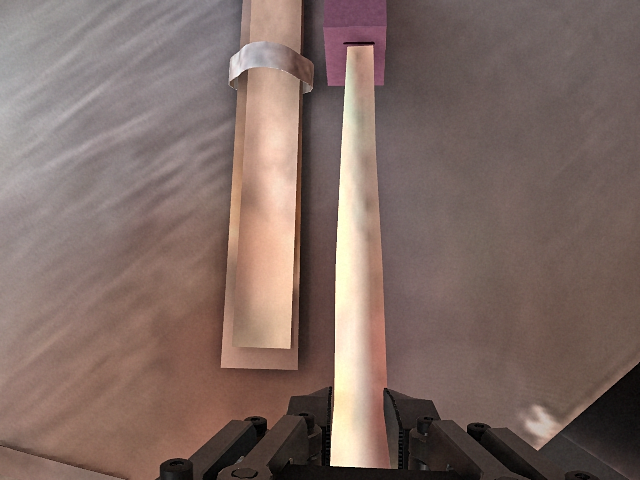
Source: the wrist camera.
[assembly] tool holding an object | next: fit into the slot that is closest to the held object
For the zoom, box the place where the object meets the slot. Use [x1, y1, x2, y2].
[310, 20, 420, 130]
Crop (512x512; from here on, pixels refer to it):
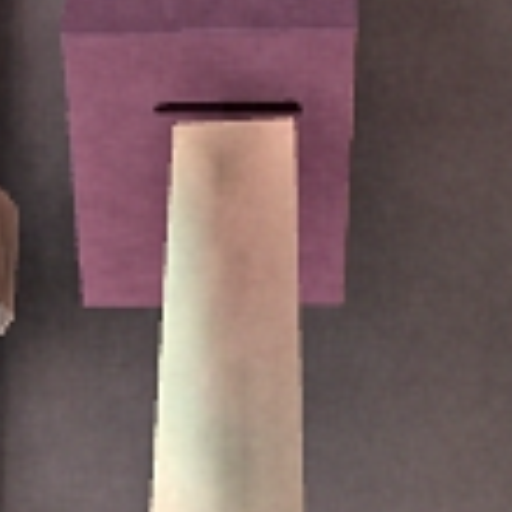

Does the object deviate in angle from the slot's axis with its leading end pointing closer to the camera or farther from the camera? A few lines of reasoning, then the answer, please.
If it were straight, the object would be seen about 47° from end-on
It's seen about 52° from end-on
Its back end leans 52 - 47 = 5° farther from the camera, so its leading end points closer to the camera
=> closer
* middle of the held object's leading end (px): (234, 121)
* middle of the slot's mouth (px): (227, 107)
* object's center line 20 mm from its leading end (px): (233, 291)
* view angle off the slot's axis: 46°
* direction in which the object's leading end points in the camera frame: [0.03, -0.93, 0.35]
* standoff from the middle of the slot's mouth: 3.4 mm
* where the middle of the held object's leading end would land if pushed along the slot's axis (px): (234, 96)
